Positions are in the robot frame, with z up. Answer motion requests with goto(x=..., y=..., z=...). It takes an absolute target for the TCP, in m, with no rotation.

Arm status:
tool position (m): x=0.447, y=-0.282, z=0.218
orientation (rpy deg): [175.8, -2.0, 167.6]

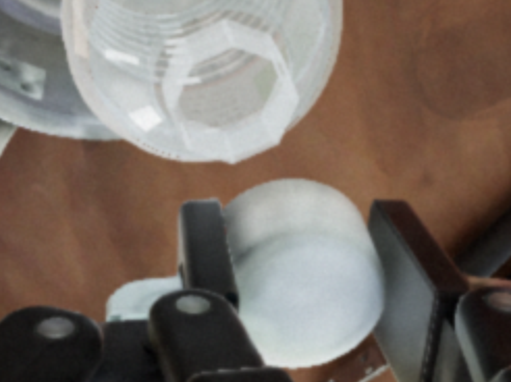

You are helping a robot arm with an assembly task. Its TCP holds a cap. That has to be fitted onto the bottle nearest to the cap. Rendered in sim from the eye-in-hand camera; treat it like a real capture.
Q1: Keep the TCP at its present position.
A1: goto(x=0.447, y=-0.282, z=0.218)
